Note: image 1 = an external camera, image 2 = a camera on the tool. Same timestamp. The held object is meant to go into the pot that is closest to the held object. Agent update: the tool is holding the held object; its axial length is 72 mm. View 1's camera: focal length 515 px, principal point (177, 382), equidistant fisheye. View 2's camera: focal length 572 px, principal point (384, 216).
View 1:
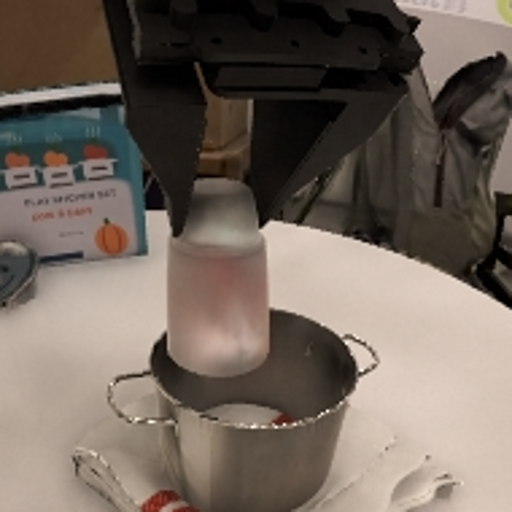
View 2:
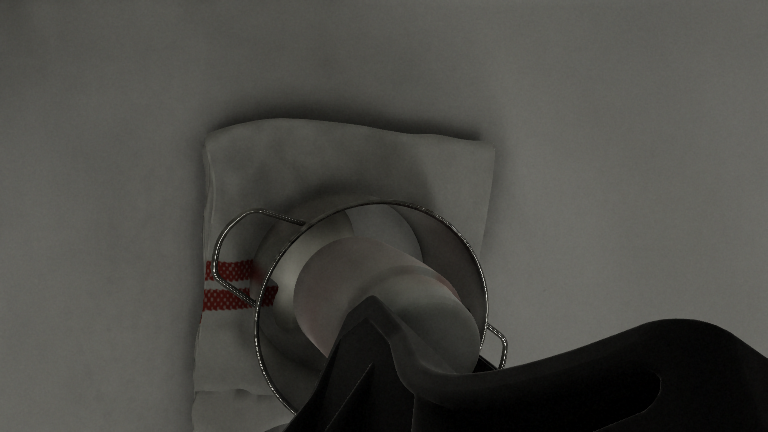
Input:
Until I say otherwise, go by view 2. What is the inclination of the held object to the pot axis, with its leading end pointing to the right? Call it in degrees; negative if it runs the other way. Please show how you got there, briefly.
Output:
Leading end at (354, 295)
10 mm back along its center line: (360, 303)
If it were straight, that would be at (361, 302)
The difference has a component of 0.6 px to the left
At about 2.74 px/mm, that's 0.6 / 2.74 = 0.2 mm
Its back end leans asin(0.2 / 10) = 1° that way, so its leading end points to the right
Answer: 1

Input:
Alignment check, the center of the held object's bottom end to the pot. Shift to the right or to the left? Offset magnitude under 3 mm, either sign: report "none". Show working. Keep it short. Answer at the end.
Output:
Leading end at (354, 295), pot at (377, 321)
Gap along the axis ≈ 5.8 mm
Pushed straight in, it lands at (350, 291)
Its miss has a component of 27.3 px to the left
Scale that way ≈ 2.52 px/mm
Offset = 27.3 / 2.52 = 10.8 mm
Answer: right

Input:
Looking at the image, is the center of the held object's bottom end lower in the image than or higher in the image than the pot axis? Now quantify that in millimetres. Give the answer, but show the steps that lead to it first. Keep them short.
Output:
Leading end at (354, 295), pot at (377, 321)
Gap along the axis ≈ 5.8 mm
Pushed straight in, it lands at (350, 291)
Its miss has a component of 31.7 px toward the top of the picture
Scale that way ≈ 2.53 px/mm
Offset = 31.7 / 2.53 = 12.5 mm
Answer: 12.5 mm higher
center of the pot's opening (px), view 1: (254, 357)
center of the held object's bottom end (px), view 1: (218, 346)
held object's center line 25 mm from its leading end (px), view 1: (219, 297)
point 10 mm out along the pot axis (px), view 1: (255, 338)
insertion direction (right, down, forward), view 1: [0.03, 0.80, 0.59]
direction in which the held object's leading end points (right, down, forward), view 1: [0.02, 0.78, 0.62]
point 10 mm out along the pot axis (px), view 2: (385, 329)
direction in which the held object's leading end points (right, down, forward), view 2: [-0.28, -0.15, 0.95]
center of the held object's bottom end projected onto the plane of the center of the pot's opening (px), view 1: (217, 357)

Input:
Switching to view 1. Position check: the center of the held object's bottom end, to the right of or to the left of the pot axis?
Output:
left
